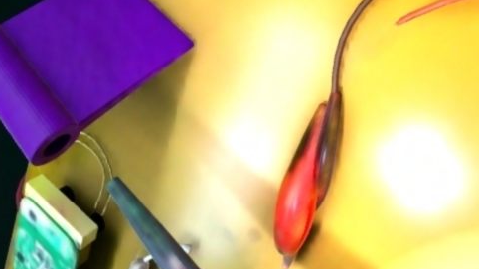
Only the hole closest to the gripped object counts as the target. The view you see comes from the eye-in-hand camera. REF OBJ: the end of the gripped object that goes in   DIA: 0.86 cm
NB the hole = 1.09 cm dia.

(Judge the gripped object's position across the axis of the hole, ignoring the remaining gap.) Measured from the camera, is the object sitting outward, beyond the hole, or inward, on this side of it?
Outward
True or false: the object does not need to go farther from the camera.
True
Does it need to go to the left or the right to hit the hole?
left
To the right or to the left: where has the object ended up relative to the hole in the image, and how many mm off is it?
To the right, 7.1 mm
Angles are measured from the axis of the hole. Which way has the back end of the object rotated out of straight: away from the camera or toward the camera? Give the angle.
Toward the camera, 6°
